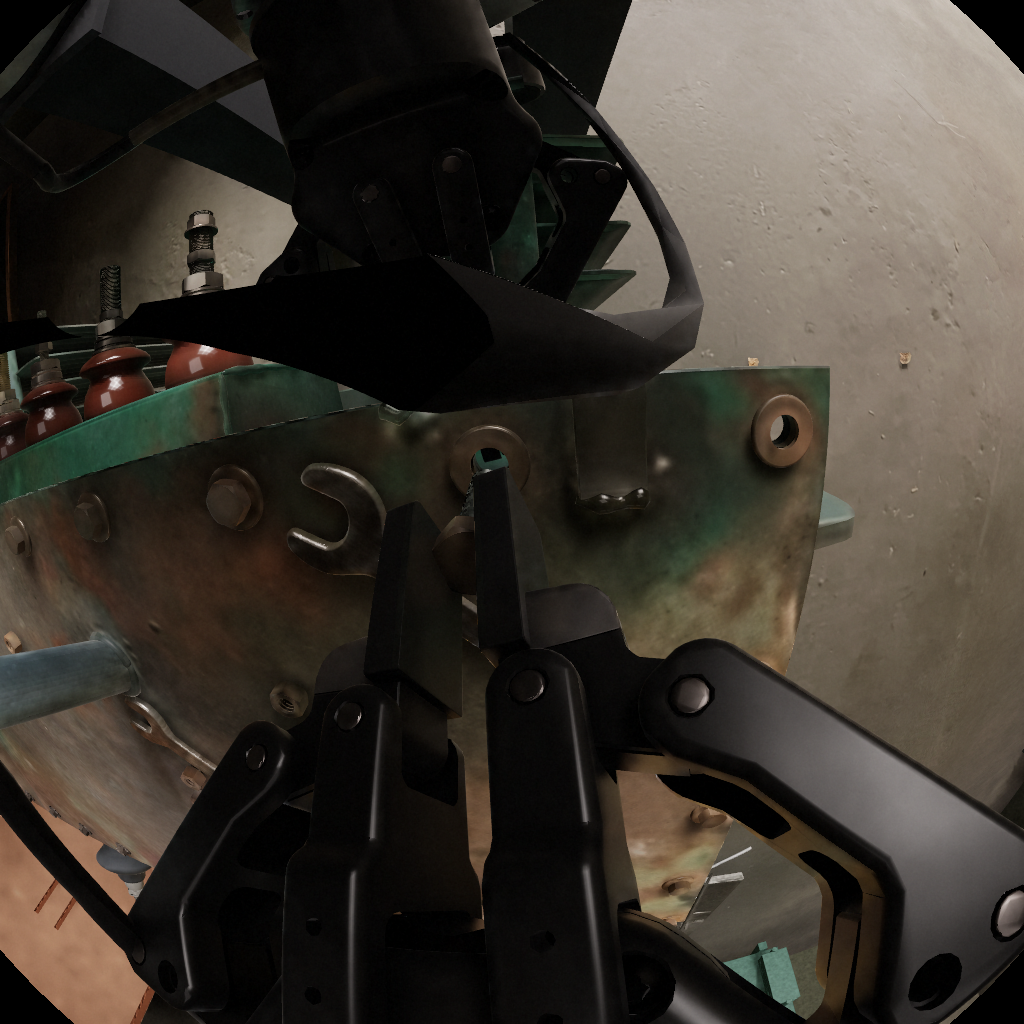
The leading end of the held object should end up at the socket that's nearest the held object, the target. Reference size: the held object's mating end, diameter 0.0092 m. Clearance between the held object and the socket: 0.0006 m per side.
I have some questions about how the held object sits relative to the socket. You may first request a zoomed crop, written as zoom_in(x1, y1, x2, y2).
zoom_in(430, 420, 530, 520)
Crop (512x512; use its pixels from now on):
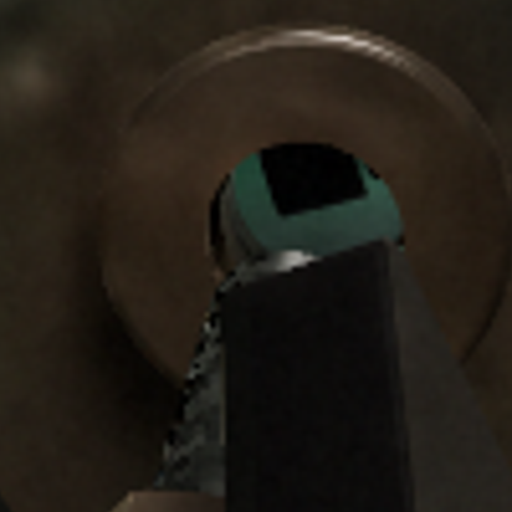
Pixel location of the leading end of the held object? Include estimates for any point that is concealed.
(288, 324)
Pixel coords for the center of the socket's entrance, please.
(303, 237)
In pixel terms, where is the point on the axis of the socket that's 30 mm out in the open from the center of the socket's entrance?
(256, 421)
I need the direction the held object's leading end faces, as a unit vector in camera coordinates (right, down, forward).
[0.02, -0.39, 0.92]
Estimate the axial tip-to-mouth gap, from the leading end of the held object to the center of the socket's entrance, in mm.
3.4 mm
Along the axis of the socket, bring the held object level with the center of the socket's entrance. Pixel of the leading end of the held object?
(292, 305)
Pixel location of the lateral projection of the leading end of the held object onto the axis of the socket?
(299, 254)
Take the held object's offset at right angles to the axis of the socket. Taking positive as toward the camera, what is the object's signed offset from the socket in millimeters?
-4.1 mm
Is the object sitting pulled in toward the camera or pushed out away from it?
Pushed out away from the camera, 4.1 mm.
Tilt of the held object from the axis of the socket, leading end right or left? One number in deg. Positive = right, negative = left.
-0.7
